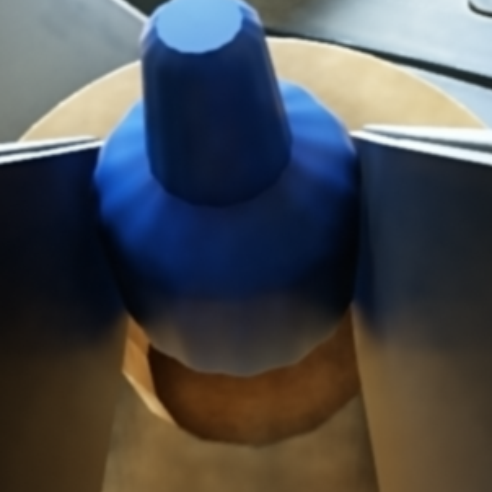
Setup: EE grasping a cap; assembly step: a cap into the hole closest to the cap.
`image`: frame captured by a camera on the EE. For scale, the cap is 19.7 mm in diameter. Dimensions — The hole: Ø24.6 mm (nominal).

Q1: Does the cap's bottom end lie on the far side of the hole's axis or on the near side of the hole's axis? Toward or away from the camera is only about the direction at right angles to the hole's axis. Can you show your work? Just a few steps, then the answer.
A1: Lower end at (238, 260), hole at (246, 308)
Gap along the axis ≈ 6.5 mm
Pushed straight in, it lands at (244, 284)
Its miss has a component of 23.8 px to the far side
Scale that way ≈ 10.45 px/mm
Offset = 23.8 / 10.45 = 2.3 mm
Final answer: Far side

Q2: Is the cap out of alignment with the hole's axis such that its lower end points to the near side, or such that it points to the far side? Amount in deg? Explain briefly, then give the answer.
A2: Lower end at (238, 260)
20 mm back along its center line: (214, 114)
If it were straight, that would be at (209, 143)
The difference has a component of 27.6 px to the far side
At about 14.61 px/mm, that's 27.6 / 14.61 = 1.9 mm
Its back end leans asin(1.9 / 20) = 5° that way, so its lower end points to the near side
Final answer: 5 degrees to the near side

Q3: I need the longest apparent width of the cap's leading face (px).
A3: 240

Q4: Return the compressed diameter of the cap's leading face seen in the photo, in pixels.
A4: 212

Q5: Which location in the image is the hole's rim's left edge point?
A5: (111, 339)

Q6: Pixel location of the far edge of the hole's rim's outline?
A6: (215, 188)

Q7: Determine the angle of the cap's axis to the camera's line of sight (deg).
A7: 26

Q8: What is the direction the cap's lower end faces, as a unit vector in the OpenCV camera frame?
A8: [0.06, 0.65, 0.76]

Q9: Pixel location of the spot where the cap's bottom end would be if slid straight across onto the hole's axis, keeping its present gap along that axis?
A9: (240, 287)

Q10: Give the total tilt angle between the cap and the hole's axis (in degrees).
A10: 6
